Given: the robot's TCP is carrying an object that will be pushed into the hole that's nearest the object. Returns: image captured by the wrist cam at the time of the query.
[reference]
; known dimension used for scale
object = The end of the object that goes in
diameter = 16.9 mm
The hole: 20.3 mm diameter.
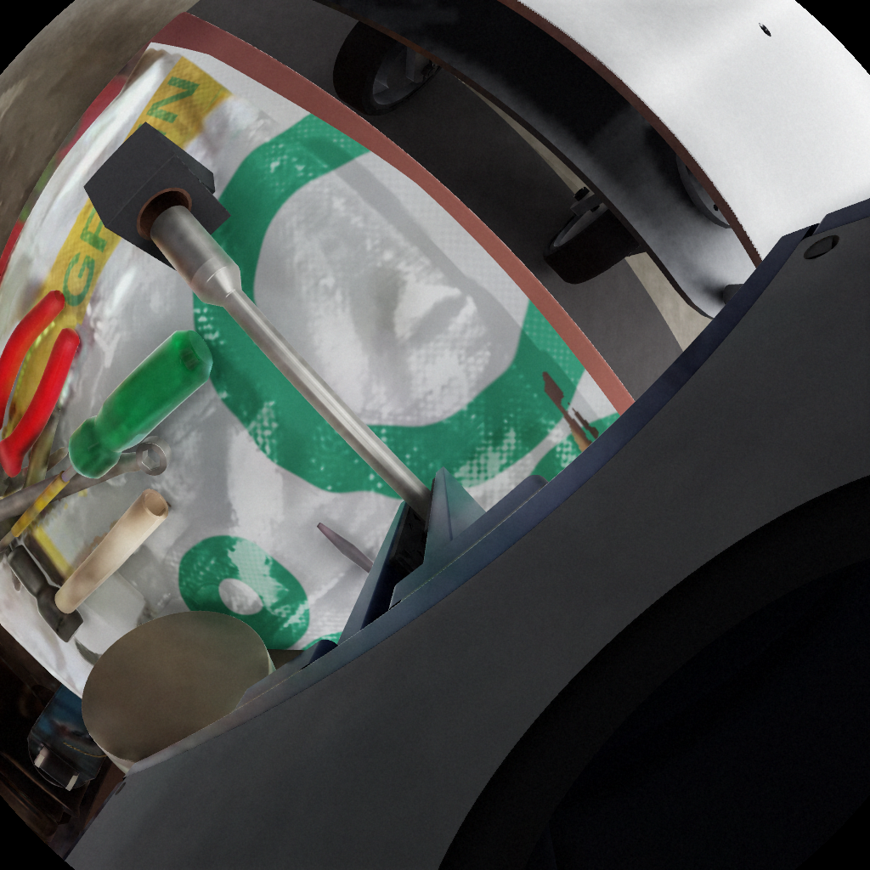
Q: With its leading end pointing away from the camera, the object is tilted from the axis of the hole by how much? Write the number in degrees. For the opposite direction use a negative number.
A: -6.2
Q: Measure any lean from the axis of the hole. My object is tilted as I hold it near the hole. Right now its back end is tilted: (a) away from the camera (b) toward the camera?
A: a
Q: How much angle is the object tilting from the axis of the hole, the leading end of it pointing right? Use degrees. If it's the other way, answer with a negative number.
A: -1.4
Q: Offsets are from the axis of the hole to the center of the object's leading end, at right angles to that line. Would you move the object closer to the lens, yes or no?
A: Yes
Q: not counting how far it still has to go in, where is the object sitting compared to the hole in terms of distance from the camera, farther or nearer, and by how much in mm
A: farther, 3 mm
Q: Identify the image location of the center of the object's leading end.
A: (169, 223)
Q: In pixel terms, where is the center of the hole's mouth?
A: (164, 214)
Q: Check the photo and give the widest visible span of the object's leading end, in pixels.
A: 47 px
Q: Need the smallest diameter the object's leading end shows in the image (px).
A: 27 px
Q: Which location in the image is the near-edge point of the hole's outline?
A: (152, 199)
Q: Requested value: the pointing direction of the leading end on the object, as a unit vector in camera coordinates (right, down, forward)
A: [-0.67, -0.72, -0.16]
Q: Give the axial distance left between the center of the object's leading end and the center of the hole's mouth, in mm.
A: 3 mm
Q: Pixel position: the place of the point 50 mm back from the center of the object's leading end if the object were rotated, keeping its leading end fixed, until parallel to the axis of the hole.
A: (236, 308)
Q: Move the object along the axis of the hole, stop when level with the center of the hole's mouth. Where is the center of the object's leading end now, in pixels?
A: (166, 219)
